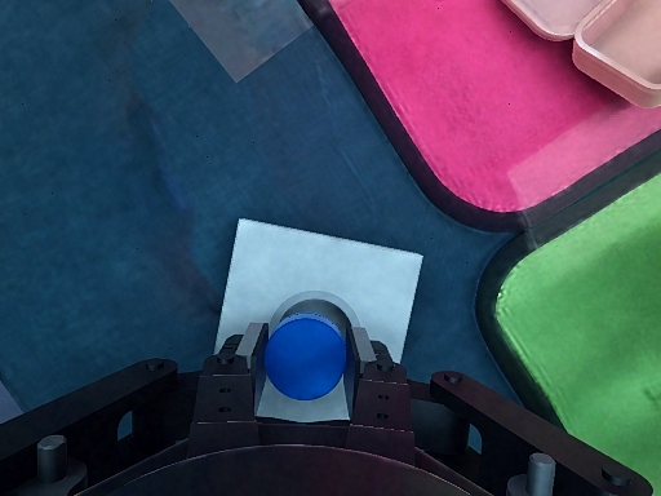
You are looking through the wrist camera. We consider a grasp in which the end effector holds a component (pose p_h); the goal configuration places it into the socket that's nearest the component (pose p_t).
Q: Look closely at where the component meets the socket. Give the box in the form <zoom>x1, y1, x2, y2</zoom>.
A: <zoom>230, 250, 390, 410</zoom>
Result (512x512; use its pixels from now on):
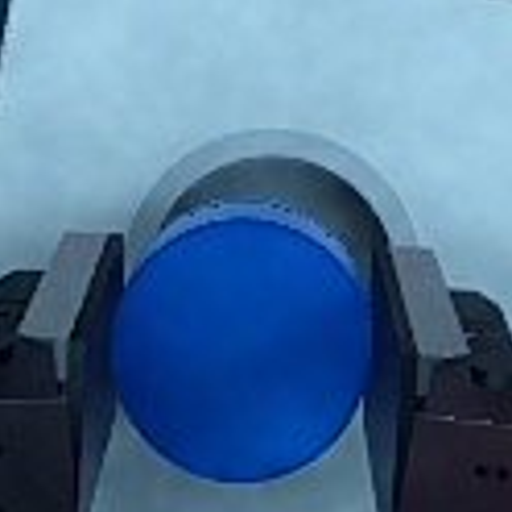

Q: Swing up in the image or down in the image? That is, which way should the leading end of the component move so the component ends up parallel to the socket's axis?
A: up

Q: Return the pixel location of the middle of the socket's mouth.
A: [272, 279]

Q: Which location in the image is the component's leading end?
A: [244, 323]

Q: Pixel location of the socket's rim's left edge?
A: [147, 280]

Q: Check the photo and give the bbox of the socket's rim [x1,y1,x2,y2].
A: [148, 155, 395, 401]

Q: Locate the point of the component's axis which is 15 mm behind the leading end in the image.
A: [243, 349]

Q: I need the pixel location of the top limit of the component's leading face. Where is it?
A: [244, 196]

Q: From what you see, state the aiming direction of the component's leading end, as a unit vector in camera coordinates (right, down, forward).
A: [-0.04, 0.02, 1.00]

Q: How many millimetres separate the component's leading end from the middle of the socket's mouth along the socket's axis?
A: Hard to tell from nearly end-on: probably 14 to 37 mm. A side view would settle it.

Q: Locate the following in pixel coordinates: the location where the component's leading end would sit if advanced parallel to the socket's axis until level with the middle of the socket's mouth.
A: [249, 280]

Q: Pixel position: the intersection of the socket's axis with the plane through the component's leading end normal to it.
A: [270, 322]

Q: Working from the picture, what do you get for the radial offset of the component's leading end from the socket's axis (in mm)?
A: 3 mm
